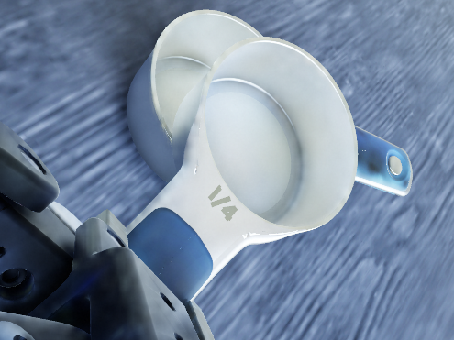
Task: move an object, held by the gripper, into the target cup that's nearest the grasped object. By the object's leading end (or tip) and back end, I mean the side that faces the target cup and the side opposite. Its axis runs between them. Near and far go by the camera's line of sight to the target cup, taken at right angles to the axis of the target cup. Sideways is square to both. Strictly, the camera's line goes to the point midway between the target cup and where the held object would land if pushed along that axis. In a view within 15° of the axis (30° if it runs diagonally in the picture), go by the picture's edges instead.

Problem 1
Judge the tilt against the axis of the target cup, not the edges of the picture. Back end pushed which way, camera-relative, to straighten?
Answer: Away from the camera.
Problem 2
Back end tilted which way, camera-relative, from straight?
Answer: Toward the camera.
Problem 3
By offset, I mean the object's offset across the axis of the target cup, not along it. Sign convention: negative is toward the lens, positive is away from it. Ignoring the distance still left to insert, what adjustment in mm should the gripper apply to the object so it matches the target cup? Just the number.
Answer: 11.3
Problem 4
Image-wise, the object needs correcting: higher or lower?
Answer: Higher
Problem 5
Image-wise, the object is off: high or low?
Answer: Low
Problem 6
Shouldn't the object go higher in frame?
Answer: Yes
